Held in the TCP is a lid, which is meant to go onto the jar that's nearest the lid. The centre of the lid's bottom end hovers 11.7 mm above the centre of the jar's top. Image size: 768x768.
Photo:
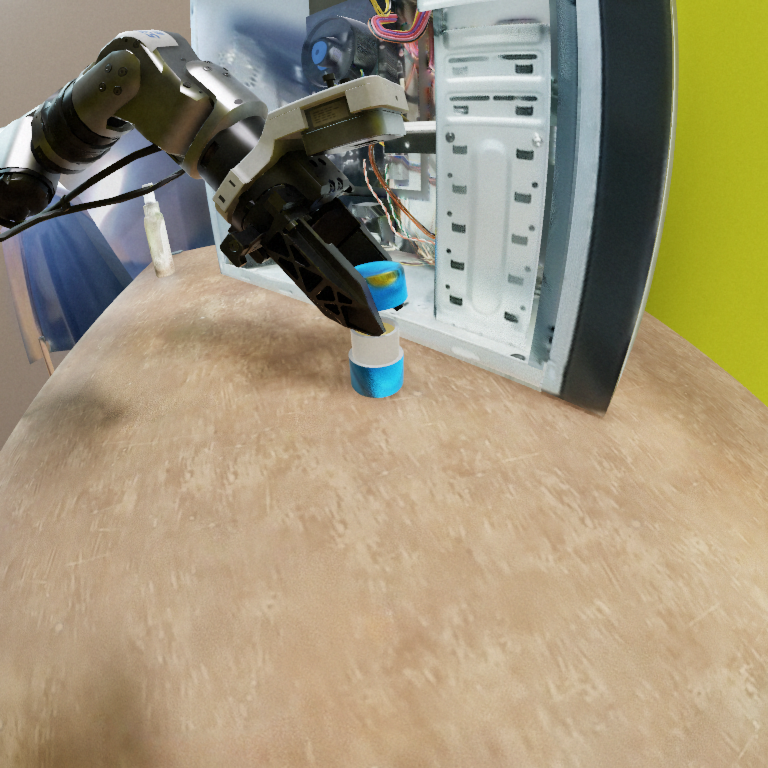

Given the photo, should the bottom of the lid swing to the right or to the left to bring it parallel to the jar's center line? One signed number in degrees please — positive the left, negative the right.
7

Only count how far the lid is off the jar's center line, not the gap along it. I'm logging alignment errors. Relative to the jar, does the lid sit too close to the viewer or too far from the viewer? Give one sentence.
It sits too far from the viewer.

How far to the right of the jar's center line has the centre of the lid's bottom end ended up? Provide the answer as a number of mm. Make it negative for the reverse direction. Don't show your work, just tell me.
2.8

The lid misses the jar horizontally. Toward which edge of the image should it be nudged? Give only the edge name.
left

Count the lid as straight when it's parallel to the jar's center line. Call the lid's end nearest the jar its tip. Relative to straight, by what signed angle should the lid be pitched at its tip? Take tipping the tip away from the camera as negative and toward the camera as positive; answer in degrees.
-2°

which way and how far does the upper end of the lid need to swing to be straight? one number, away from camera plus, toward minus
-2°

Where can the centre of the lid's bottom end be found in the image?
(378,300)

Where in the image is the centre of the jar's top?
(374,326)

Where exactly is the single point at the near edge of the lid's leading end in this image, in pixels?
(379,311)

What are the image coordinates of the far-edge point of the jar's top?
(374,316)

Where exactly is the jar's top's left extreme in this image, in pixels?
(350,327)

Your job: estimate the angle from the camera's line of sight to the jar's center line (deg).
63

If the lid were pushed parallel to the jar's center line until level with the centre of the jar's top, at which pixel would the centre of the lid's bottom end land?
(379,319)
